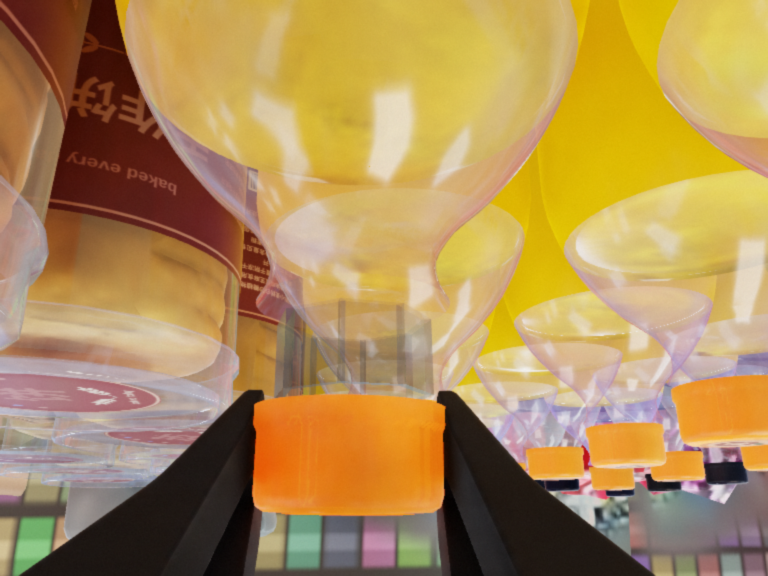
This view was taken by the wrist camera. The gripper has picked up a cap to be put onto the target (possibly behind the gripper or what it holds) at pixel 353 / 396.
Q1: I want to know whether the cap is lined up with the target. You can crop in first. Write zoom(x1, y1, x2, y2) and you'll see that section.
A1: zoom(260, 306, 530, 576)
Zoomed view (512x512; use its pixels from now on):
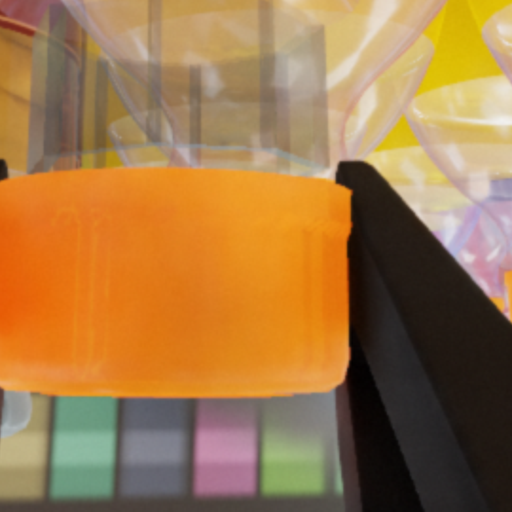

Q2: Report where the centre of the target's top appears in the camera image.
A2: (176, 172)

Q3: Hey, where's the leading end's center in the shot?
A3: (171, 195)

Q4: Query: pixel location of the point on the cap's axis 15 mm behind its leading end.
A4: (167, 376)

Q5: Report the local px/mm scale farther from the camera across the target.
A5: 2.0

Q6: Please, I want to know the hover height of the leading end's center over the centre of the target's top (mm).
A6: 1.6 mm

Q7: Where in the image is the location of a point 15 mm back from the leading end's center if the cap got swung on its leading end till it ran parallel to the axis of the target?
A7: (170, 376)

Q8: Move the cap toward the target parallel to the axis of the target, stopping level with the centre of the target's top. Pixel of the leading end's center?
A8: (172, 176)

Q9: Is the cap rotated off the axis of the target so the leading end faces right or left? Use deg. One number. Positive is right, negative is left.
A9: 1

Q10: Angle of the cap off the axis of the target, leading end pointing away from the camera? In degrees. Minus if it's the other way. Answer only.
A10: -1

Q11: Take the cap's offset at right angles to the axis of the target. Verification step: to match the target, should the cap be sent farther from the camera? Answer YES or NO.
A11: NO
